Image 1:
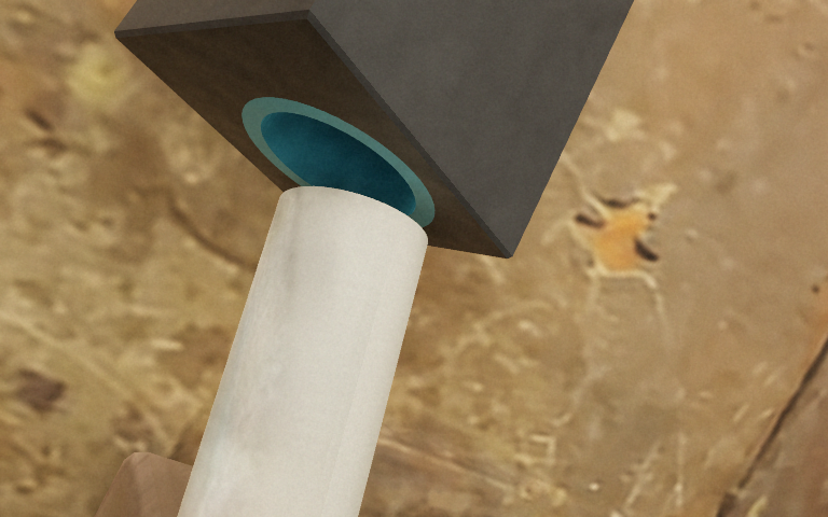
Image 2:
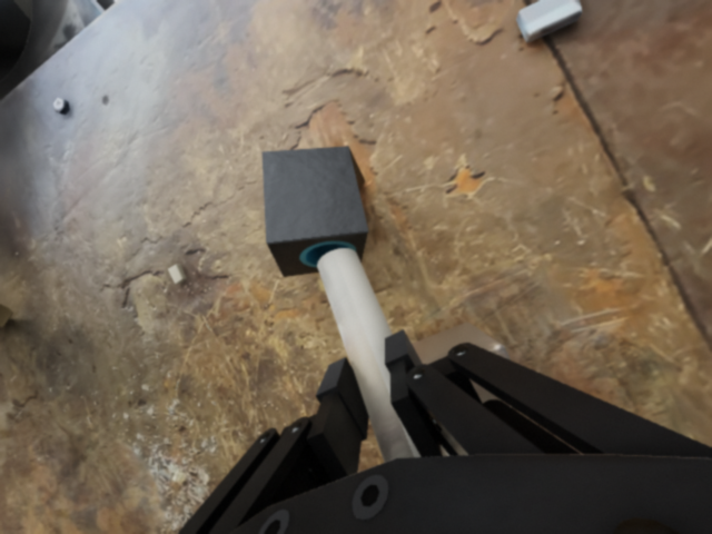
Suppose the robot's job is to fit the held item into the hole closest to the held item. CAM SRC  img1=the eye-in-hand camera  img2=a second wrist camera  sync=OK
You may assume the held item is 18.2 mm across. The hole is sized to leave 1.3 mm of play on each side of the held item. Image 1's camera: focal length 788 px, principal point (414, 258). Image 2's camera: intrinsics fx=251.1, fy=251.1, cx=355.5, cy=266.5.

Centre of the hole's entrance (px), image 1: (338, 168)
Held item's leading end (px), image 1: (354, 220)
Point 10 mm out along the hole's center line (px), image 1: (297, 237)
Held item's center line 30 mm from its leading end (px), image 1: (280, 475)
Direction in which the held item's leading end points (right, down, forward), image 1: [0.24, -0.93, 0.29]
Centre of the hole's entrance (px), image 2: (328, 255)
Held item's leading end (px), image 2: (337, 260)
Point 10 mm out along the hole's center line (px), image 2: (331, 275)
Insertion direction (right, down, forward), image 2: [-0.18, -0.90, 0.39]
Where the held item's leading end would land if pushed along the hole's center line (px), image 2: (335, 251)
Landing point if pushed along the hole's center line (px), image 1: (373, 186)

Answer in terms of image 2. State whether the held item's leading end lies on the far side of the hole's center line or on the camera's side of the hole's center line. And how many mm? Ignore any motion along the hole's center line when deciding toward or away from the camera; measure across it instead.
Camera's side, 3 mm

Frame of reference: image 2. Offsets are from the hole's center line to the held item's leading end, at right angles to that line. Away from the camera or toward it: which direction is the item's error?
Toward the camera.

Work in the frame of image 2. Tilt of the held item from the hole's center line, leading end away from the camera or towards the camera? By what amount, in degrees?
Away, 8°

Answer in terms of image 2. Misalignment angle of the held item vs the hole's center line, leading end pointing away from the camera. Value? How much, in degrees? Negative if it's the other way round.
8

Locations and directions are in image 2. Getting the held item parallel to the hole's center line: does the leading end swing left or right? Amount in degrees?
Right, 10°

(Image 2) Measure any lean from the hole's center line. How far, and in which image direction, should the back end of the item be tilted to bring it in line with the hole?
10° to the left

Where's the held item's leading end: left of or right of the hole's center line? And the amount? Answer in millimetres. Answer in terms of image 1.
Right, 5 mm

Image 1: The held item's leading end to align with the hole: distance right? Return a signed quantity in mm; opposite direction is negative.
-5
